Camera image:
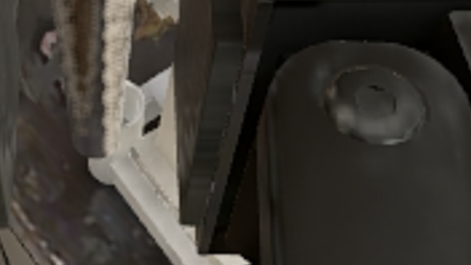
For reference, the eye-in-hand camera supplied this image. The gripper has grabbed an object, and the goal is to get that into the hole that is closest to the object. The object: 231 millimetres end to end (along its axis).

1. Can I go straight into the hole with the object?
No. Tilt the object's back end 11° further from the camera, pivoting on its bottom. Shift the object 6.3 mm to the right and 17.4 mm further from the camera. Then slide it straight in.
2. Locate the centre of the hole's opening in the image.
(115, 104)
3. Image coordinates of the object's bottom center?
(96, 135)
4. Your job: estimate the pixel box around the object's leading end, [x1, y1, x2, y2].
[71, 112, 120, 159]
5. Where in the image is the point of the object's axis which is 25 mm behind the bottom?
(95, 117)
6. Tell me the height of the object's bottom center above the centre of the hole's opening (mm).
13.3
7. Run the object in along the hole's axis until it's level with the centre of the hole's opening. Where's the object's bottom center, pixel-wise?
(96, 151)
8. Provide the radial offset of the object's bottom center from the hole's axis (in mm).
18.5
